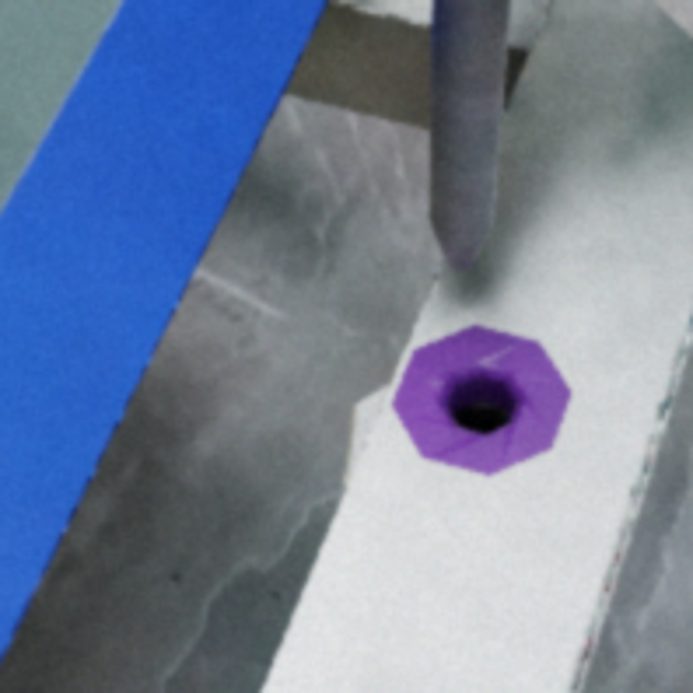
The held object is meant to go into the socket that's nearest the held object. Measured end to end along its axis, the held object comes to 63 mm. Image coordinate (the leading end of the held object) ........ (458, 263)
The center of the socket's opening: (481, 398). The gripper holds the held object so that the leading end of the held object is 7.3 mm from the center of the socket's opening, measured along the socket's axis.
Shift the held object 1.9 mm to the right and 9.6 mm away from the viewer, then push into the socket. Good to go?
Not yet. That move goes the wrong way. Tilt the held object's rear end 4° to the left and 4° toward the viewer, pivoting on its leading end. Shift the held object 1.9 mm to the right and 9.6 mm toward the viewer. Then push it straight in.
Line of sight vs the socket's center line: 40°
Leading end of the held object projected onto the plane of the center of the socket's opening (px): (461, 321)
